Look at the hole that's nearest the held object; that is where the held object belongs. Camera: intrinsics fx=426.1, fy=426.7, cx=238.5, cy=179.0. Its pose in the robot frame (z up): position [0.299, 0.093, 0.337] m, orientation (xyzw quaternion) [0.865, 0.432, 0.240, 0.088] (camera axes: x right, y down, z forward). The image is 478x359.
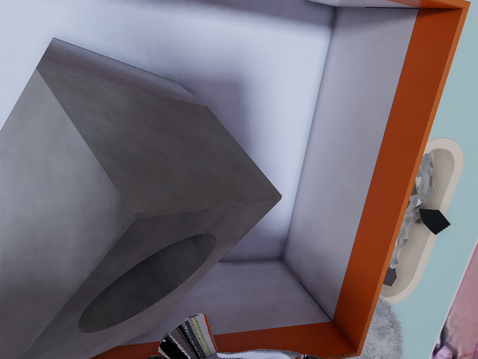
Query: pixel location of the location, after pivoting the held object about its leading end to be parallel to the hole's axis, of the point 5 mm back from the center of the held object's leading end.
(194, 349)
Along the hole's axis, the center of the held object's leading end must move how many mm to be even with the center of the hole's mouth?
12.2 mm
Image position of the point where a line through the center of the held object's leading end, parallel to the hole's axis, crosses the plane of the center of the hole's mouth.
(153, 285)
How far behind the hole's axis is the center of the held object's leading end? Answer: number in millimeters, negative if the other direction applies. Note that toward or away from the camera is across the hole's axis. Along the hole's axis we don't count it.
2.0
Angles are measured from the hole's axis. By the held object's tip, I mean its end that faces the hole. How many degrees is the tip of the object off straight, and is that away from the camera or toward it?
10°, away from the camera
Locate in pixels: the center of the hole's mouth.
(152, 283)
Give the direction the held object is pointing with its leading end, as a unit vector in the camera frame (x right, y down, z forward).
[-0.59, -0.65, 0.48]
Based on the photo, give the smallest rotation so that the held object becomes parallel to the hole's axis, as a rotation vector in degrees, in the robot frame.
[2, 10, -1]
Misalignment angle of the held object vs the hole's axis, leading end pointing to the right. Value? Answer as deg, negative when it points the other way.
0
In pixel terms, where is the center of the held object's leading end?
(181, 330)
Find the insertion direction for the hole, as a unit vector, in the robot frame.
[-0.65, 0.00, -0.76]
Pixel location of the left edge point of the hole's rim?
(81, 332)
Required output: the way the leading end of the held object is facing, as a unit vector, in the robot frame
[-0.52, -0.04, -0.85]
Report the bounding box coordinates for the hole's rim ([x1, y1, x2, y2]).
[77, 233, 216, 333]
